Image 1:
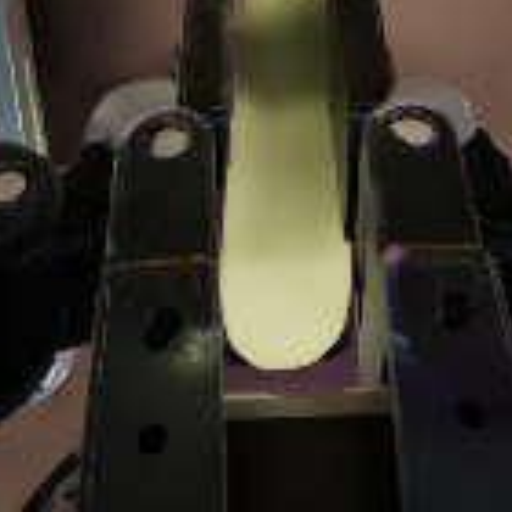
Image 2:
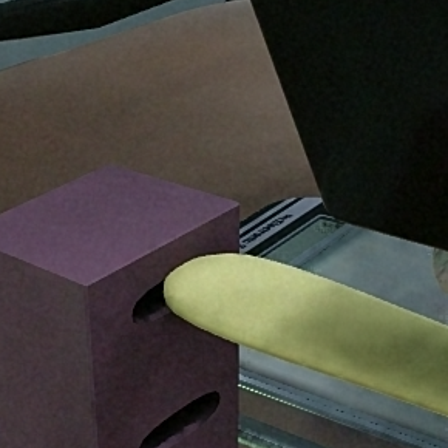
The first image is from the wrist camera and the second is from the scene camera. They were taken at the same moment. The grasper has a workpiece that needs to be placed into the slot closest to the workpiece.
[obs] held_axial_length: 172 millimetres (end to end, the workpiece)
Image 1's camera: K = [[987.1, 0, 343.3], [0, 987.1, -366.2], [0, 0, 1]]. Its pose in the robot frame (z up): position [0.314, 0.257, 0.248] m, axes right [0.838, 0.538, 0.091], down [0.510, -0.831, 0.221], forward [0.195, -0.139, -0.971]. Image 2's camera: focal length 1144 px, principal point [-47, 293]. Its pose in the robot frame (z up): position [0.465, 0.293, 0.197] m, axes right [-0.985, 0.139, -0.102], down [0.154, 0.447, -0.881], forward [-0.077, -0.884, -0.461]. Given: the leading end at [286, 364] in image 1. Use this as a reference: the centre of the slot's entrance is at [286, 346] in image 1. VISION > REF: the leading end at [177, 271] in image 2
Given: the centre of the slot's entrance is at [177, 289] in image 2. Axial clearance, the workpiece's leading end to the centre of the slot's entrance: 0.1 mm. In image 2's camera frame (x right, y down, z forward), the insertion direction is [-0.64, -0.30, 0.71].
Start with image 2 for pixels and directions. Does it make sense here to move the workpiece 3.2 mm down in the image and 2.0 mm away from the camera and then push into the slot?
Yes. It's already straight, so go ahead.
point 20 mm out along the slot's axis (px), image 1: [286, 256]
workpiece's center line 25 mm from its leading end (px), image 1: [286, 249]
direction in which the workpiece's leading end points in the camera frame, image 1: [-0.02, 0.98, 0.21]
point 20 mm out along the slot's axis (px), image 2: [269, 325]
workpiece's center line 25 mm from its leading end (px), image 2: [296, 315]
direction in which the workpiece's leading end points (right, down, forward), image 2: [-0.64, -0.30, 0.71]
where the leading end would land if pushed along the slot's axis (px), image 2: [177, 271]
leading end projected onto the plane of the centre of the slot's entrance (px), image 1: [286, 365]
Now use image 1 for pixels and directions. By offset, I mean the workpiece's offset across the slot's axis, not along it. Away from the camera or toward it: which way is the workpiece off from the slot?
toward
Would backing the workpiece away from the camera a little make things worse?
No
